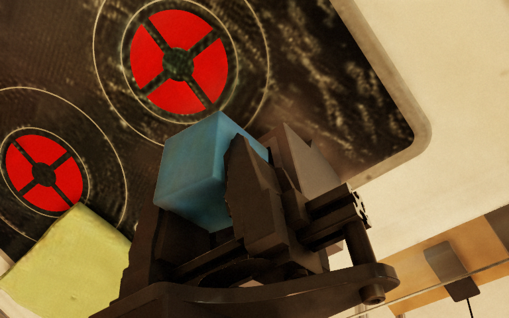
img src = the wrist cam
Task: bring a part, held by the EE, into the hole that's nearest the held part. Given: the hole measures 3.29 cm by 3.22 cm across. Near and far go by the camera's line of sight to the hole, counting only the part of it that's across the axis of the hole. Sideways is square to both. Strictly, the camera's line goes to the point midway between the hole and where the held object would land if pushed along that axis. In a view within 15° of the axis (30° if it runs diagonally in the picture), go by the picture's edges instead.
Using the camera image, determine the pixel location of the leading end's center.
(239, 192)

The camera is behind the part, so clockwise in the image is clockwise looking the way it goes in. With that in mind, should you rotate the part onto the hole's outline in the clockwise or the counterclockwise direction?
Rotate it in the counterclockwise direction.

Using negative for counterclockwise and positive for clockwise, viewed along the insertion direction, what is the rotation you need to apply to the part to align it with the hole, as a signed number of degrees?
-10°

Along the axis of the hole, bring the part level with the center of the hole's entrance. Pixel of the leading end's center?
(243, 194)

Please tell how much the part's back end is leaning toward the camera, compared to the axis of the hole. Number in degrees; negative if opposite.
0

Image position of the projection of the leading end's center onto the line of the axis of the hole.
(240, 190)

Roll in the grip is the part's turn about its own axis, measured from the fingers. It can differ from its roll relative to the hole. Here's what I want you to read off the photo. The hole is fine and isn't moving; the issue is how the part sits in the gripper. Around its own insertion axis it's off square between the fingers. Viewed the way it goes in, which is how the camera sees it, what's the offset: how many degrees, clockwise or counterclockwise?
9 degrees clockwise

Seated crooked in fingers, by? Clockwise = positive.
+9°

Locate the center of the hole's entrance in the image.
(244, 193)

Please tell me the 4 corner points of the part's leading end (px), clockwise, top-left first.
(215, 174), (269, 149), (270, 213), (209, 234)

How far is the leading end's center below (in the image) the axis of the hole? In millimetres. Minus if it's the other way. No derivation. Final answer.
0.6

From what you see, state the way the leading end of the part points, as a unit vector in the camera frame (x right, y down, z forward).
[0.61, 0.48, 0.63]

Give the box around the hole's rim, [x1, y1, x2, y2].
[212, 145, 283, 243]
